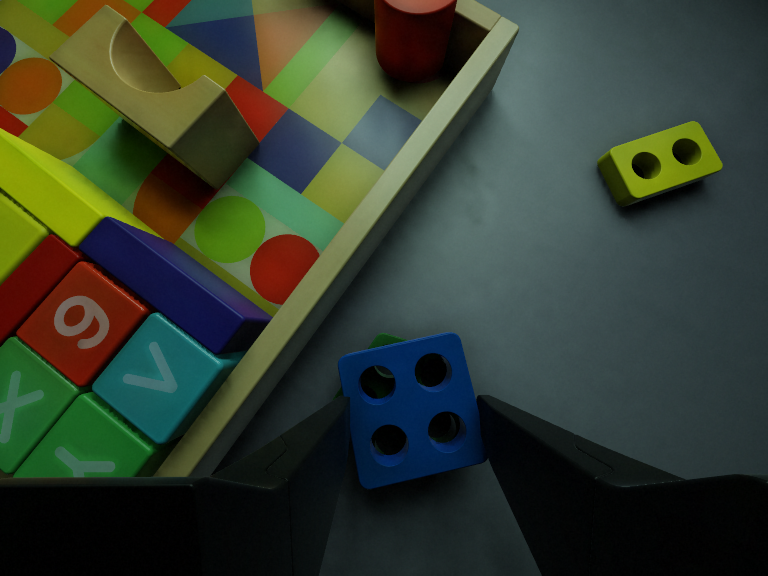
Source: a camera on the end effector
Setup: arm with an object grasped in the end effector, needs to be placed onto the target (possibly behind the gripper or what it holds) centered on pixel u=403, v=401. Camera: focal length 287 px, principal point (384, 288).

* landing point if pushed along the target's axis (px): (408, 399)
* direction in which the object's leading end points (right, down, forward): [0.00, 0.15, 0.99]
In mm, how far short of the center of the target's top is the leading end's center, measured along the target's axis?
Can't tell exactly when looking along the axis: probably 1 to 13 mm. A side view would help.
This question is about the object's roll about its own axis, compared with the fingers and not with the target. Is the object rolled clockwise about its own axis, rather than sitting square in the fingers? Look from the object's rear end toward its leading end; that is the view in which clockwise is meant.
no
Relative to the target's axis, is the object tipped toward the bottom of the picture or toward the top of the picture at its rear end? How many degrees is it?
0°
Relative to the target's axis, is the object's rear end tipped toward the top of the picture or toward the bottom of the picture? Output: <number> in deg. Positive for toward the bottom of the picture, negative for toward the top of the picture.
0
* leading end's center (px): (409, 402)
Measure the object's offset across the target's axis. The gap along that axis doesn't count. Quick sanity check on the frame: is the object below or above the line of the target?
Above
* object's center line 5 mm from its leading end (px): (410, 405)
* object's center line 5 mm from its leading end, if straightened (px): (410, 405)
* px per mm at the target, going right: 2.6
